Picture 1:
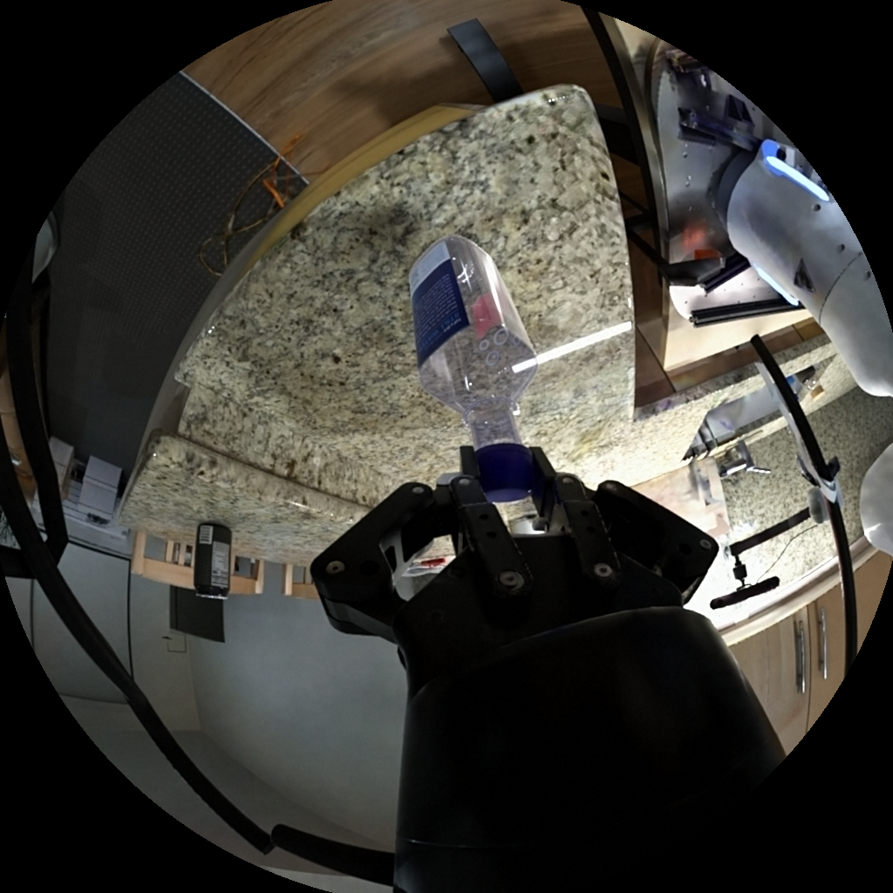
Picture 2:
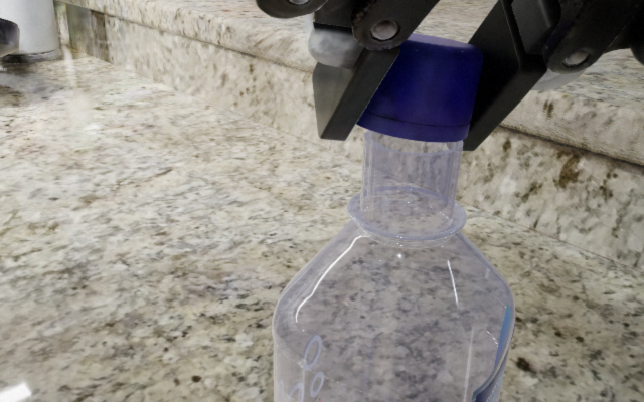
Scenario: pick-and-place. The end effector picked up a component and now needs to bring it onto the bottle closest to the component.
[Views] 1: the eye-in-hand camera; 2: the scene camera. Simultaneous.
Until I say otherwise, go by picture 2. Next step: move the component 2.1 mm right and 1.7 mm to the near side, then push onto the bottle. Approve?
No. Swing the component's back end 6 degrees left and 5 degrees to the near side, pivoting on its leading end. Then make that move, and guide it straight on.
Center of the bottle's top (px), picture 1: (498, 448)
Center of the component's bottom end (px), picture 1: (501, 455)
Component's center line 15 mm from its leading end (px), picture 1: (503, 482)
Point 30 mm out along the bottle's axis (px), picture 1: (510, 504)
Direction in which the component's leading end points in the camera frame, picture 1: [0.00, -0.91, 0.42]
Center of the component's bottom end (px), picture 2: (406, 125)
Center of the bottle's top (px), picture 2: (413, 138)
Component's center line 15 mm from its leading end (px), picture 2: (417, 66)
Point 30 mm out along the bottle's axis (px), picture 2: (425, 17)
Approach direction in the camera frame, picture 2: [-0.03, 0.90, 0.42]
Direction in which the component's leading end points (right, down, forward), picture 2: [-0.14, 0.93, 0.35]
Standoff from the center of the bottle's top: 2.8 mm
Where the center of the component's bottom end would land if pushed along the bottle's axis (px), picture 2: (405, 135)
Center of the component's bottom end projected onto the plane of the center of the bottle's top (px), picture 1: (500, 450)
